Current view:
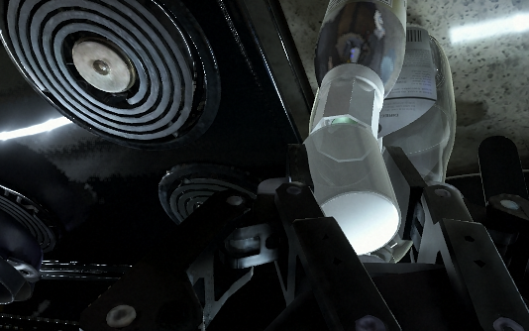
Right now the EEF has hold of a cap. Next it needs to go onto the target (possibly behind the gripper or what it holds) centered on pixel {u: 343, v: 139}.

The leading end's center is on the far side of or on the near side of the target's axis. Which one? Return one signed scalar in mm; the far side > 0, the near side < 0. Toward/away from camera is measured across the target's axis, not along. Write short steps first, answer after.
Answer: Leading end at (338, 157), target at (343, 139)
Gap along the axis ≈ 10.0 mm
Pushed straight on, it lands at (341, 141)
Its miss has a component of 2.7 px to the far side
Scale that way ≈ 1.6 px/mm
Offset = 2.7 / 1.6 = 1.7 mm
Answer: 1.7
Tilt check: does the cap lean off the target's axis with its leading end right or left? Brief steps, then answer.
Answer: Leading end at (338, 157)
30 mm back along its center line: (350, 204)
If it were straight, that would be at (329, 211)
The difference has a component of 19.2 px right
At about 2.66 px/mm, that's 19.2 / 2.66 = 7.2 mm
Its back end leans asin(7.2 / 30) = 14° that way, so its leading end points left
Answer: Left
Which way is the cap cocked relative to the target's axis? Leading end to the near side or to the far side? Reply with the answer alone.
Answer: Far side
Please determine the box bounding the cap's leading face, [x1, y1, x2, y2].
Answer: [298, 122, 379, 188]
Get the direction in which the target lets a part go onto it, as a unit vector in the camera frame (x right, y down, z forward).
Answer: [0.23, -0.66, 0.72]
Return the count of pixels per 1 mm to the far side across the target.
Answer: 1.6
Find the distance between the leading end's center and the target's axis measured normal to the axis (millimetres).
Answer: 1.7 mm
